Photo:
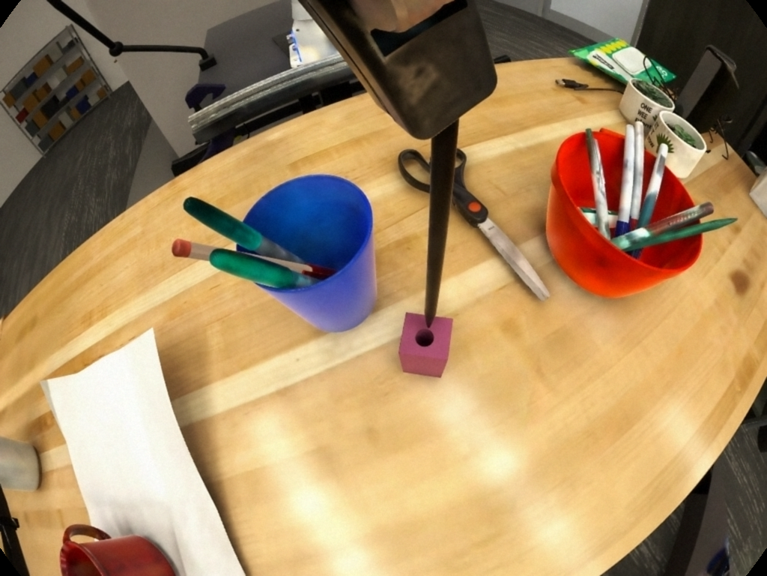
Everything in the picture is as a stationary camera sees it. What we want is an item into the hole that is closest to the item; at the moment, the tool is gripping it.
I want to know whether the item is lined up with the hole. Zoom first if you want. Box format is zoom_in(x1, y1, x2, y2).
zoom_in(370, 290, 470, 390)
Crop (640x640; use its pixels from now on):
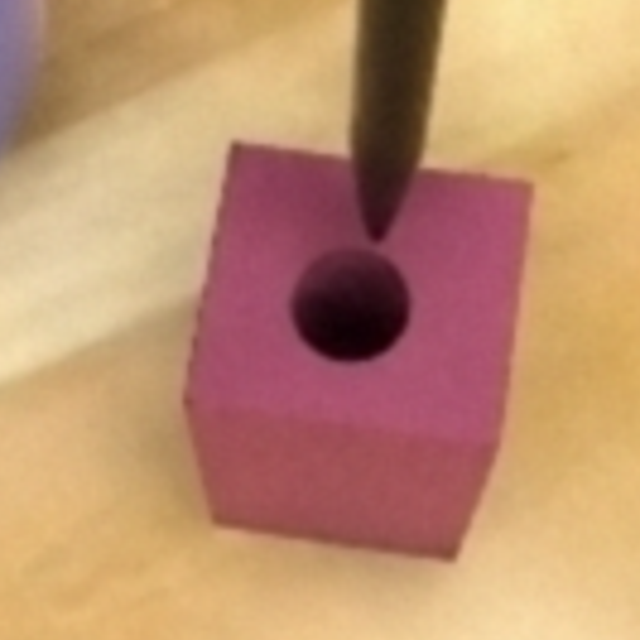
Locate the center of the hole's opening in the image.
[350, 304]
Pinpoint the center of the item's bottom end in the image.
[376, 234]
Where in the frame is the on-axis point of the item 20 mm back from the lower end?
[386, 147]
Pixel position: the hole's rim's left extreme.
[290, 301]
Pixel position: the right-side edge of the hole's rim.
[411, 308]
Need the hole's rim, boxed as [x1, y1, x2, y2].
[290, 247, 411, 363]
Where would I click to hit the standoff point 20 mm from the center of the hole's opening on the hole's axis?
[354, 230]
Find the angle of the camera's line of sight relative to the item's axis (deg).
20°
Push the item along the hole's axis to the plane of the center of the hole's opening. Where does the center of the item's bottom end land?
[376, 236]
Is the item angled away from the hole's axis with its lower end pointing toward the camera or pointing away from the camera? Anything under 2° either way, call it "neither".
neither
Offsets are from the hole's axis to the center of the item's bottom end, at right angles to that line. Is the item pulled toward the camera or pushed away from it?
pushed
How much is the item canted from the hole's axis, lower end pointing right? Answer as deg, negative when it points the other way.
-1
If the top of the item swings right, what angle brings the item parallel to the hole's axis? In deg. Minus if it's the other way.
-1
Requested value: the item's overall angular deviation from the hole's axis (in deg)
2°
